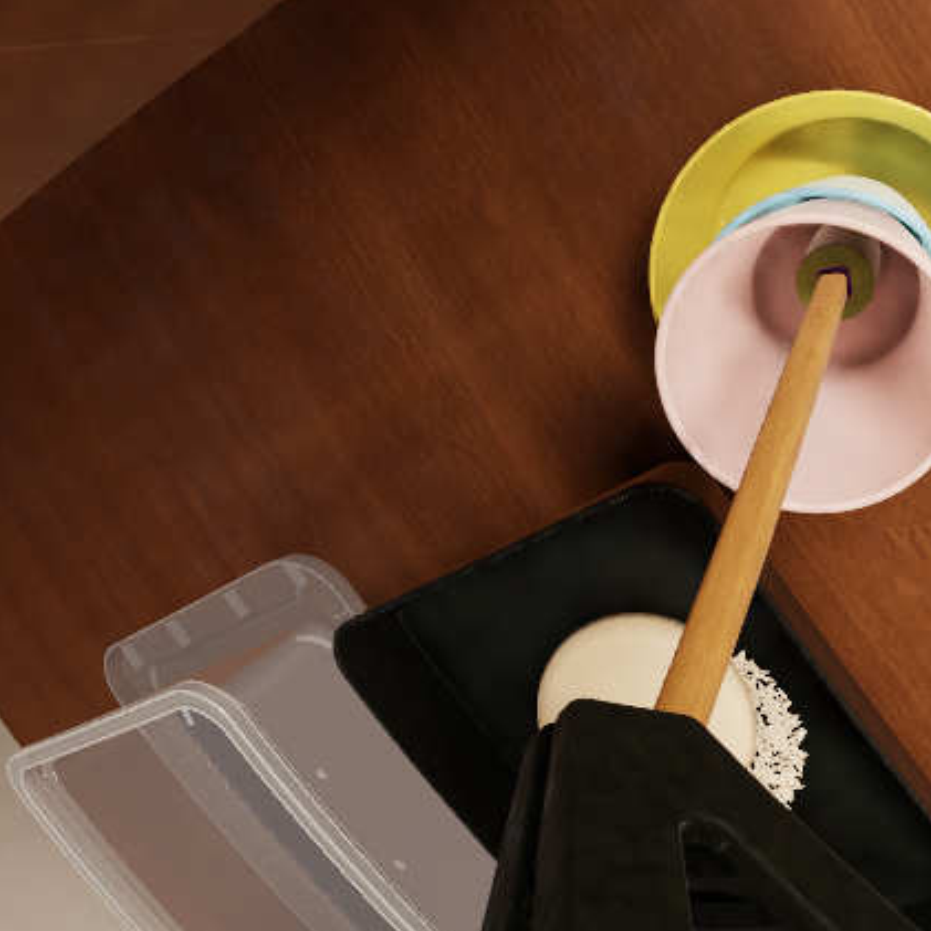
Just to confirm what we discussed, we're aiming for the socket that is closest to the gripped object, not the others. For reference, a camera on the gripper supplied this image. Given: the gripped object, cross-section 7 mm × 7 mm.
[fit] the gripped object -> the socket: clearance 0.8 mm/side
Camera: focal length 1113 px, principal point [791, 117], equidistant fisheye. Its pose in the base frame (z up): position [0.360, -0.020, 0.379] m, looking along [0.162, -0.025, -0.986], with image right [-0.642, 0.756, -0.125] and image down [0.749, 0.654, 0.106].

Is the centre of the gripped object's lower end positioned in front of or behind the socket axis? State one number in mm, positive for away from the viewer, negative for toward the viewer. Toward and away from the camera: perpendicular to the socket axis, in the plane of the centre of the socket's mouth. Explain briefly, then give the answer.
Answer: Leading end at [833, 286], socket at [835, 283]
Gap along the axis ≈ 20.3 mm
Pushed straight in, it lands at [839, 267]
Its miss has a component of 16.8 px toward the viewer
Scale that way ≈ 3.5 px/mm
Offset = 16.8 / 3.5 = 4.8 mm
Answer: -4.8
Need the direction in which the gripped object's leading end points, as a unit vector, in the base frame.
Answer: [0.00, 0.00, -1.00]
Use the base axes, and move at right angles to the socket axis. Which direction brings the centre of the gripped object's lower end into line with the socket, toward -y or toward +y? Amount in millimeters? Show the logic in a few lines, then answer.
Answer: Move to the right ≈ 0.2 mm, along [-0.38, 0.92, 0.00]
Move away from the viewer ≈ 4.8 mm, along [0.92, 0.38, 0.00]
y: 0.2 × 0.92 + 4.8 × 0.38 = 2.0 mm
Answer: 2.0 mm +y
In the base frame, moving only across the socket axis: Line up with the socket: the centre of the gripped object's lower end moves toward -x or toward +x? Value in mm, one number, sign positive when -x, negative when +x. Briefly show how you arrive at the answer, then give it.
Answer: Move to the right ≈ 0.2 mm, along [-0.38, 0.92, 0.00]
Move away from the viewer ≈ 4.8 mm, along [0.92, 0.38, 0.00]
x: 0.2 × -0.38 + 4.8 × 0.92 = 4.3 mm
Answer: -4.3
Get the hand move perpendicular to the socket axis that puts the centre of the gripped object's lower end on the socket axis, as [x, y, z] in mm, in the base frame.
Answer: [4.4, 2.0, 0.0]
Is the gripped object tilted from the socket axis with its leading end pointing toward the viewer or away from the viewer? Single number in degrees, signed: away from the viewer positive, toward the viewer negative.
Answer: 0
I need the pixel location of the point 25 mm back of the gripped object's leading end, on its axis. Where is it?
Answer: [824, 313]
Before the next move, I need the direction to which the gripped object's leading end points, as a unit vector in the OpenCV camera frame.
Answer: [0.12, -0.11, 0.99]
